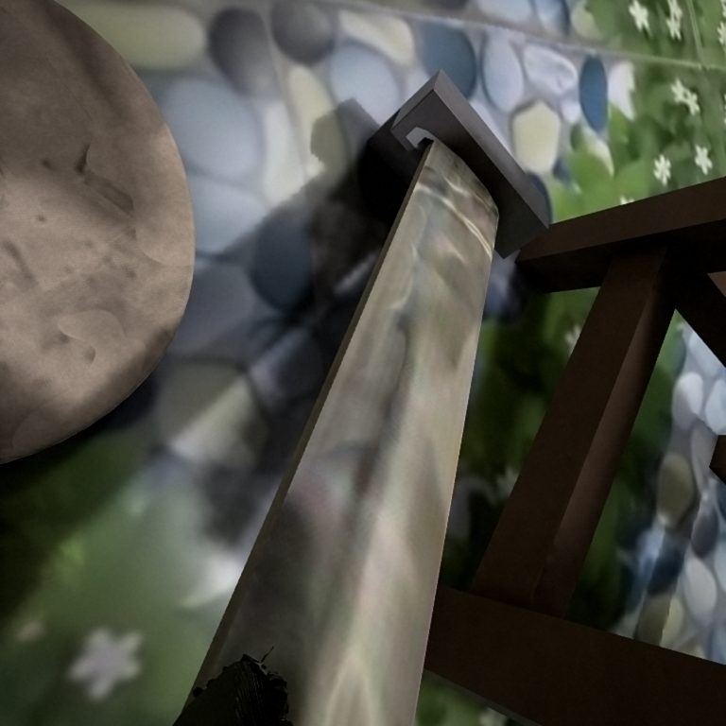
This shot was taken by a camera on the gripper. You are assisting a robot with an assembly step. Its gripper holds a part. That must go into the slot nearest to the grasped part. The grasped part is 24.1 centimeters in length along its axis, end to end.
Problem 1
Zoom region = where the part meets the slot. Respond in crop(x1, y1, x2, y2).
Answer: crop(290, 50, 700, 460)
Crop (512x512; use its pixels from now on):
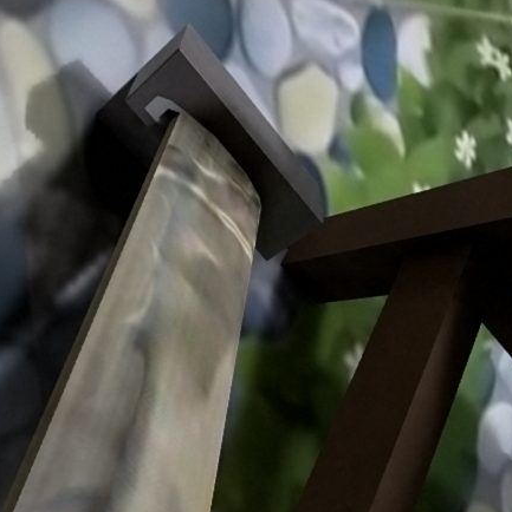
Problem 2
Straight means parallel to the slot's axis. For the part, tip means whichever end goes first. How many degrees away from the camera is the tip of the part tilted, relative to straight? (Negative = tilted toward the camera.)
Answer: -3°
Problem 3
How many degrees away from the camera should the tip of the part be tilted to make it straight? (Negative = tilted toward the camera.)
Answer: 3°
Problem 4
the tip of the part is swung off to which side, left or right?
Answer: right
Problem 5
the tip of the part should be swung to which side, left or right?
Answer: left
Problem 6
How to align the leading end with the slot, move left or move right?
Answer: left
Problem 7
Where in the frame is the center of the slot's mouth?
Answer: (209, 158)
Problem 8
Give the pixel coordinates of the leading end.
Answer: (221, 162)
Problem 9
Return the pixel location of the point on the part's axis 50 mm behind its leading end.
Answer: (202, 230)
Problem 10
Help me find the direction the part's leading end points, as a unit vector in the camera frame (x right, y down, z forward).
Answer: [0.25, -0.66, 0.71]
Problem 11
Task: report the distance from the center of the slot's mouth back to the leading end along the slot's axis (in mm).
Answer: 1 mm
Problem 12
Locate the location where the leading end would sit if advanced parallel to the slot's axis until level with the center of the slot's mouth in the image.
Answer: (221, 161)
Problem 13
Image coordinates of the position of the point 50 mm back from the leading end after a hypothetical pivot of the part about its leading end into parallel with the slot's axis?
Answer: (212, 223)
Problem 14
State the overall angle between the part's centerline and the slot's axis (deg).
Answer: 4 degrees
